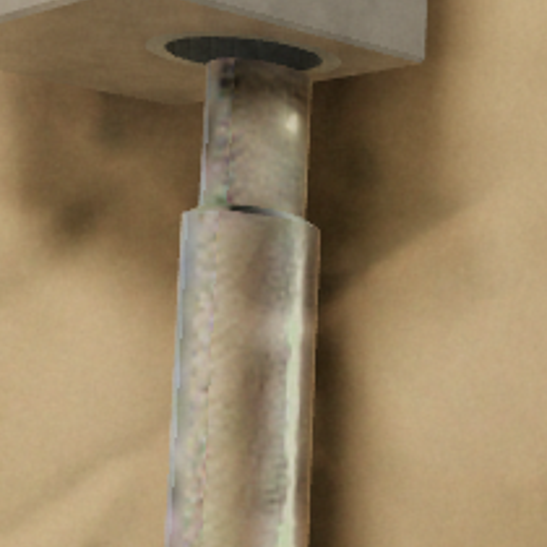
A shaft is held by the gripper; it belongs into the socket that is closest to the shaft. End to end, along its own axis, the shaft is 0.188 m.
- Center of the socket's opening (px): (245, 55)
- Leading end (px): (260, 70)
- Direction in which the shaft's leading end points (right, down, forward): [0.04, -1.00, 0.06]
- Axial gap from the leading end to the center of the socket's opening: 1.6 mm
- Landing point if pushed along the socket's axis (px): (260, 55)
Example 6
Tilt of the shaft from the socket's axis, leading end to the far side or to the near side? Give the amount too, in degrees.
1.0° to the far side
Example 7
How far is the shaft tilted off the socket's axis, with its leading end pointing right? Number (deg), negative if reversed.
0.8
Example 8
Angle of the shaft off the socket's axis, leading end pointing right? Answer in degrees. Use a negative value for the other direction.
0.8
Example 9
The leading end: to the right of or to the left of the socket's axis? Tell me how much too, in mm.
1.6 mm right
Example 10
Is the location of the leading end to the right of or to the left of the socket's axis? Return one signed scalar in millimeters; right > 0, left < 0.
1.6
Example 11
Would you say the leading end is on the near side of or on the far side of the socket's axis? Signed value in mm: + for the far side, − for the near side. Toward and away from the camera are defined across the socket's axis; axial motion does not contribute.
-0.2
